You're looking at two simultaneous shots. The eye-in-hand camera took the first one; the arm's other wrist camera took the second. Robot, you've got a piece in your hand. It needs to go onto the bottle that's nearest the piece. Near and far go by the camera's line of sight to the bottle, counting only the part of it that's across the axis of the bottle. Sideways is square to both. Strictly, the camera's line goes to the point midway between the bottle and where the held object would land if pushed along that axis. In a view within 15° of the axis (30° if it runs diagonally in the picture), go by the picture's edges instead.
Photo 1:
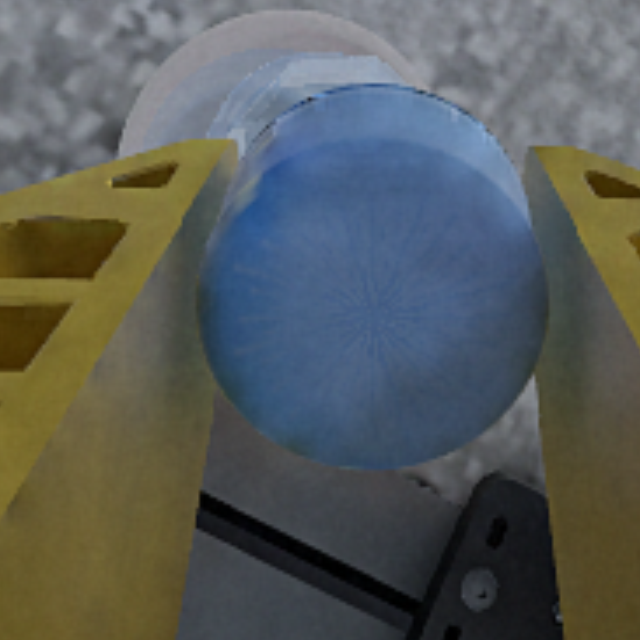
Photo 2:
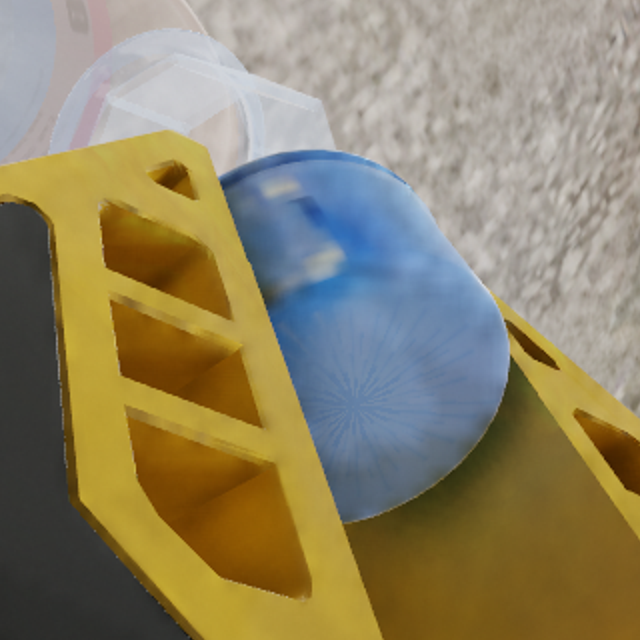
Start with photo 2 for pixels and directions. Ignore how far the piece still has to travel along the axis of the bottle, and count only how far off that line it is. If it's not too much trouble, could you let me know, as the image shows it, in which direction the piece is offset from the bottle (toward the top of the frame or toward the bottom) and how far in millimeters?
Toward the bottom of the frame, 6.7 mm

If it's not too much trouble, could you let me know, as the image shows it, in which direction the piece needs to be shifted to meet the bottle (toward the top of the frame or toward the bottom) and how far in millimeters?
Toward the top of the frame, 6.7 mm

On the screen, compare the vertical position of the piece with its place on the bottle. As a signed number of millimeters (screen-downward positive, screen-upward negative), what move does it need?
-6.7 mm

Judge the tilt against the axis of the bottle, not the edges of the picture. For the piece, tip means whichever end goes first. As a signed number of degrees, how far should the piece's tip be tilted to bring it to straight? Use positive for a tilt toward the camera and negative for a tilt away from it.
+12°

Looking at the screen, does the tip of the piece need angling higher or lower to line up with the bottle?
Lower

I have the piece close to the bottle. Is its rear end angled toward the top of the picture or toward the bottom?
Bottom
